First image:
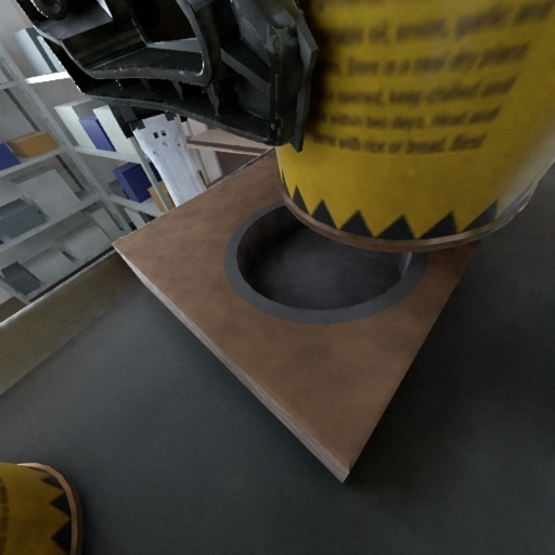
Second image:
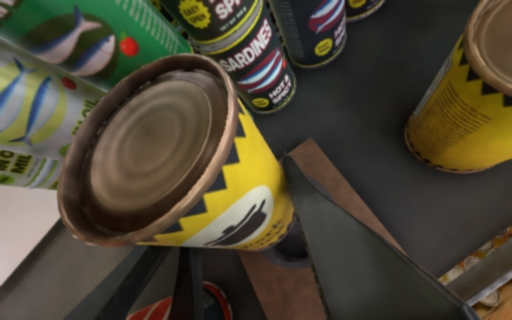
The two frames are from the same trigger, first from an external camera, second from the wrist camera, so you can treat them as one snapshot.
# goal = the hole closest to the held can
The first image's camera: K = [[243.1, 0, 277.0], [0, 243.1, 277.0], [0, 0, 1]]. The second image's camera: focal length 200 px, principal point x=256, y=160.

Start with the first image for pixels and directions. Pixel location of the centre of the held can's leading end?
x=388, y=166

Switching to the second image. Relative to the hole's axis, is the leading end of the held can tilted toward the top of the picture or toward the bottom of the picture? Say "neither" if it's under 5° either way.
down

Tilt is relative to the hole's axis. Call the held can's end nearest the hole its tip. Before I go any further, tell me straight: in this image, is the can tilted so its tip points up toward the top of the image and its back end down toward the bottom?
No

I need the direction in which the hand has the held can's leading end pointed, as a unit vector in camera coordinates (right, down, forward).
[0.33, 0.40, 0.85]

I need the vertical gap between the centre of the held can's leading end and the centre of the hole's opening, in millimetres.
23.2 mm

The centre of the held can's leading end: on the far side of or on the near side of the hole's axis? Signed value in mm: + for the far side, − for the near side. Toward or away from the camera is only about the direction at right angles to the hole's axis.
15.9

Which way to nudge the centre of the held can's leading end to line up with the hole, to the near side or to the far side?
near side

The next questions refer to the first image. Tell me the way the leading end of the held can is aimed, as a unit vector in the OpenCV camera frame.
[0.17, 0.54, 0.82]

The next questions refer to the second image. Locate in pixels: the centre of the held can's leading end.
x=254, y=203

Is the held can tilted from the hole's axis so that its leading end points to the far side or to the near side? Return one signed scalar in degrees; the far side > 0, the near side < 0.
3.9

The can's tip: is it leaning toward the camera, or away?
away

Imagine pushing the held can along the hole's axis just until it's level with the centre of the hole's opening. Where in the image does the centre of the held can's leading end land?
x=267, y=205

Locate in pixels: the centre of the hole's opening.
x=289, y=217

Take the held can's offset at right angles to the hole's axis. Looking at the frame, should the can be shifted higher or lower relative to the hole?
Lower

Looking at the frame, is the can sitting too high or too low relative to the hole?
Too high

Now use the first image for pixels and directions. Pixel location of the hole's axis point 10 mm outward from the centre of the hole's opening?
x=317, y=214

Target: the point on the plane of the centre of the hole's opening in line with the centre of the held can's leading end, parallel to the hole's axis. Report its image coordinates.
x=375, y=242

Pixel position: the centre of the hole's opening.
x=318, y=241

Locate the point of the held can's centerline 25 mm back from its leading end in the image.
x=421, y=21

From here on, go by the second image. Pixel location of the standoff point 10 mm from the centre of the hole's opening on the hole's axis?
x=284, y=217
